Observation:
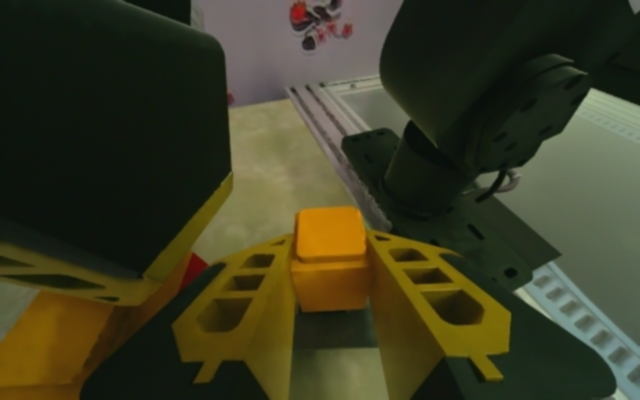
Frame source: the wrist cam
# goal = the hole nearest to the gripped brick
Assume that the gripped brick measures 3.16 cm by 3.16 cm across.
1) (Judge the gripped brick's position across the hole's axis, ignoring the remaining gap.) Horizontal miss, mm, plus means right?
4.1 mm
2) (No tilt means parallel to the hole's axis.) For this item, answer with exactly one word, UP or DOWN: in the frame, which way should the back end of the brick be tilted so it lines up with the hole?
DOWN
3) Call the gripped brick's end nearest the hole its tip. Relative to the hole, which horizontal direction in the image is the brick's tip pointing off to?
Right
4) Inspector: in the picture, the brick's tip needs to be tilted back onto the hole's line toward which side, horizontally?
Left
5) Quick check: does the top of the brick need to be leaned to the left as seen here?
No.
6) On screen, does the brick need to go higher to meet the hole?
Yes
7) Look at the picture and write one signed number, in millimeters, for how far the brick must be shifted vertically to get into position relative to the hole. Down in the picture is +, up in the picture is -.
-1.7 mm
